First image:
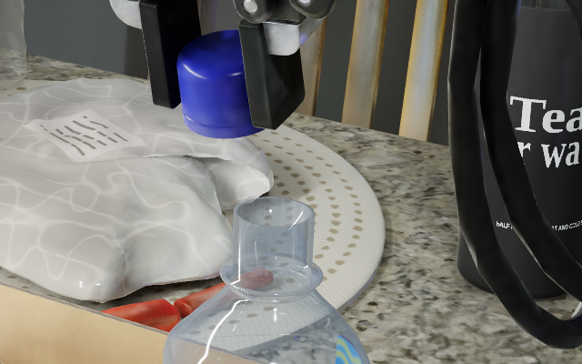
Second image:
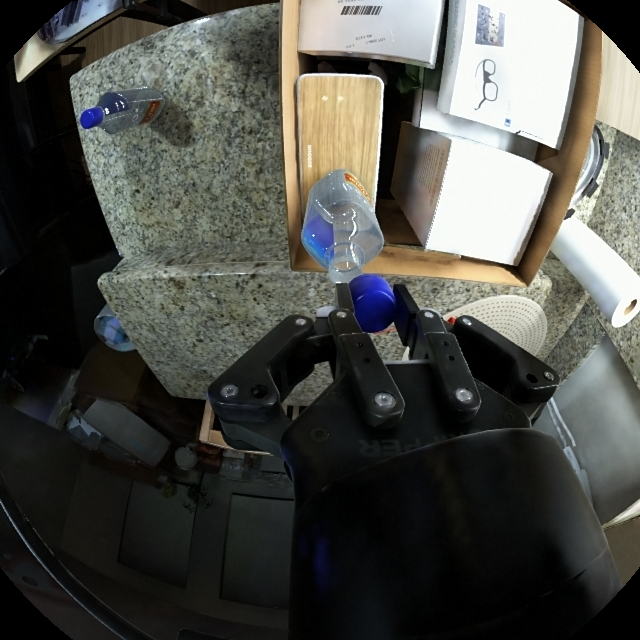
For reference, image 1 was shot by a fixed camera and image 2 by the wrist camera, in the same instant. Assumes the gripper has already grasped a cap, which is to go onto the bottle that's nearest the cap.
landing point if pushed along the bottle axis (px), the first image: (229, 210)
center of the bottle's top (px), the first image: (274, 212)

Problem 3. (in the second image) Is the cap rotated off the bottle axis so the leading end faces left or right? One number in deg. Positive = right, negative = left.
-4

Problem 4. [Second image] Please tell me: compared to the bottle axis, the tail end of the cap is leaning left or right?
right

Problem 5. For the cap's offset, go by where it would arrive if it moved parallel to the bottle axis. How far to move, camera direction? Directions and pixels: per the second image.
4.6 mm away from the camera.

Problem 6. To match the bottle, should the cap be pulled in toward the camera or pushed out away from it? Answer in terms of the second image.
Pushed out
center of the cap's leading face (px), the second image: (367, 295)
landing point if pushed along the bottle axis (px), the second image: (362, 267)
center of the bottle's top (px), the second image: (345, 274)
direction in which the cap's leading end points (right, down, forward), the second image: [-0.01, -0.53, 0.85]
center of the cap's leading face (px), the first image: (233, 113)

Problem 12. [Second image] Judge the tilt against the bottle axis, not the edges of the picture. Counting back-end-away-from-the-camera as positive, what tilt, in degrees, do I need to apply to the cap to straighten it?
12 degrees
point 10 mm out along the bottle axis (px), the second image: (346, 282)
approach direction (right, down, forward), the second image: [0.03, -0.71, 0.71]
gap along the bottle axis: 32.1 mm

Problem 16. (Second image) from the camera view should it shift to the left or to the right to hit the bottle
to the left

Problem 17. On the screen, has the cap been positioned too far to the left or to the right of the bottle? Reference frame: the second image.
It has been positioned too far to the right.
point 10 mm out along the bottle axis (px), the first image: (275, 182)
